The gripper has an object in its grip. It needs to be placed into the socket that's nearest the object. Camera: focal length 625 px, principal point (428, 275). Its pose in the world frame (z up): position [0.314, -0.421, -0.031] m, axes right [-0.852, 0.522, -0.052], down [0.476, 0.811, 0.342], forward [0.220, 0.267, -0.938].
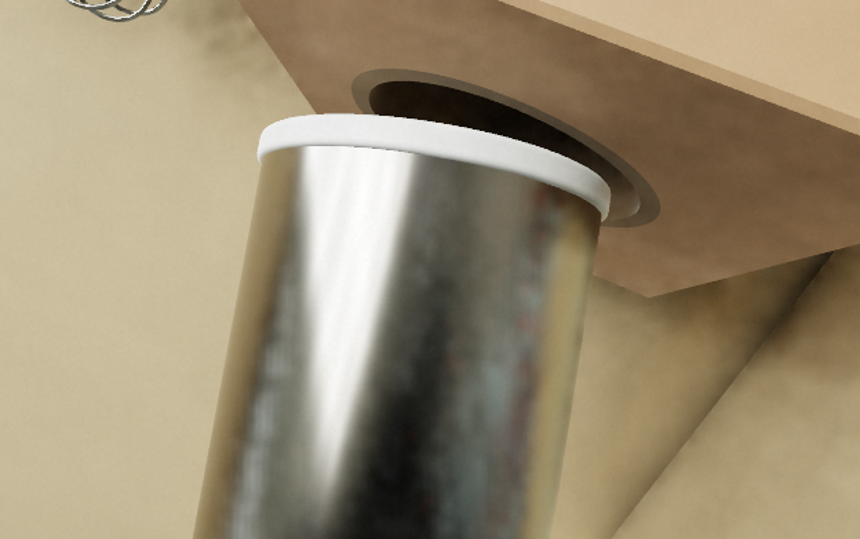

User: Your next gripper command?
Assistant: Tilt the object's back end 14 degrees to the left, pivoting on its leading end. Shift the object 6 mm to the right and 14 mm further from the camera. Then slide it straight in.
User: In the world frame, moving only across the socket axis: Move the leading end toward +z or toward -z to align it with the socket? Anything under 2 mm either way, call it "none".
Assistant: -z
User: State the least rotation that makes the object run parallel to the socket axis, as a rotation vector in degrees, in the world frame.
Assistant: [4, 4, -13]
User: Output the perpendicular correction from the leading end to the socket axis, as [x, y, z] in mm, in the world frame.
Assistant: [0.6, 8.7, -12.4]
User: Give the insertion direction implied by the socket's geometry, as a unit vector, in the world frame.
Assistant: [-0.76, -0.51, -0.40]
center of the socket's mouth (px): (499, 158)
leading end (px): (435, 172)
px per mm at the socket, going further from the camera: 2.4
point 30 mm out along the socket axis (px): (397, 391)
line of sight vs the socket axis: 74 degrees
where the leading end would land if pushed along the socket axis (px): (467, 99)
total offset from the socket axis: 15 mm
